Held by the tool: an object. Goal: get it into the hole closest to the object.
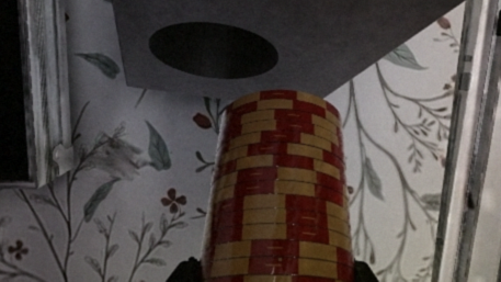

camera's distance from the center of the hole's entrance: 12.9 cm
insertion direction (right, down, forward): [0.02, -0.93, 0.36]

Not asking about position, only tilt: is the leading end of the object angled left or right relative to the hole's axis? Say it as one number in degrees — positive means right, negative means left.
2

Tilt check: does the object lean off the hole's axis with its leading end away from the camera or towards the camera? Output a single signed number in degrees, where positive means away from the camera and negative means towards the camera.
16

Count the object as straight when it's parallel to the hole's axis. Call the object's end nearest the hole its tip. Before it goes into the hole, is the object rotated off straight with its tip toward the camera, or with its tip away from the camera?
It's rotated with its tip away from the camera.
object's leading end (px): (282, 124)
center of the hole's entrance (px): (215, 55)

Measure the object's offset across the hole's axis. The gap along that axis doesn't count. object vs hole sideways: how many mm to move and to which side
24 mm, left

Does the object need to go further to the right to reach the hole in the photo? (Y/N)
N
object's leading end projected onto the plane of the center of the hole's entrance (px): (284, 56)
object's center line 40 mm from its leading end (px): (277, 256)
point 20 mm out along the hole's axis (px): (209, 108)
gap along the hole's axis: 25 mm
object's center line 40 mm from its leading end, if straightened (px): (278, 258)
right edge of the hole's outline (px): (278, 60)
